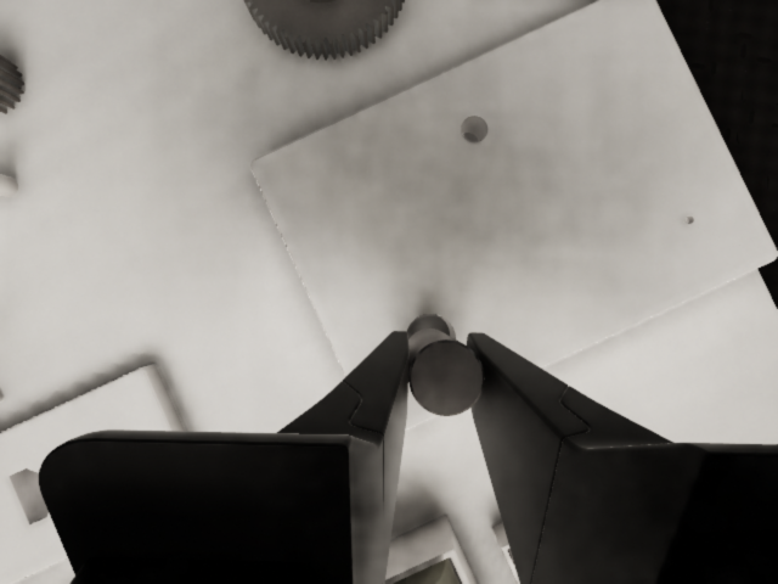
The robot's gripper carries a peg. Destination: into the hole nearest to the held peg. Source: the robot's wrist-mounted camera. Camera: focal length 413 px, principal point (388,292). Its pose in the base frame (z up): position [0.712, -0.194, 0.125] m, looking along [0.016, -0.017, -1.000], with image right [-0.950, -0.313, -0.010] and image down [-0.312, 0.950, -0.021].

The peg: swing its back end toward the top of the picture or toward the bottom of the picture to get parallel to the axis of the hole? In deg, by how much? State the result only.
Down, 1 degree
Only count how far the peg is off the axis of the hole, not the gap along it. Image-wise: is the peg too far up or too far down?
Too far down
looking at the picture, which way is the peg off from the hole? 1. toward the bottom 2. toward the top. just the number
1
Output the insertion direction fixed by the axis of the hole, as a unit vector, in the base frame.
[0.00, 0.00, -1.00]
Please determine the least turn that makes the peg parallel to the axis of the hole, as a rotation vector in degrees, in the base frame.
[-1, -1, 0]
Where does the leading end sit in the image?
(429,352)
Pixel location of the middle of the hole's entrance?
(430,338)
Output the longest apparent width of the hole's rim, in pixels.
50 px
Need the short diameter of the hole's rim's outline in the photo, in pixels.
49 px
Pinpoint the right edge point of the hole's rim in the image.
(455,338)
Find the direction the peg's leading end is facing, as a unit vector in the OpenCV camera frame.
[0.02, 0.04, 1.00]
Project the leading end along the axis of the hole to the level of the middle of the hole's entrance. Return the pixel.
(428,351)
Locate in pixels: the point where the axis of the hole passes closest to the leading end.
(431,339)
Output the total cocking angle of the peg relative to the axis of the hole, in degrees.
1 degree
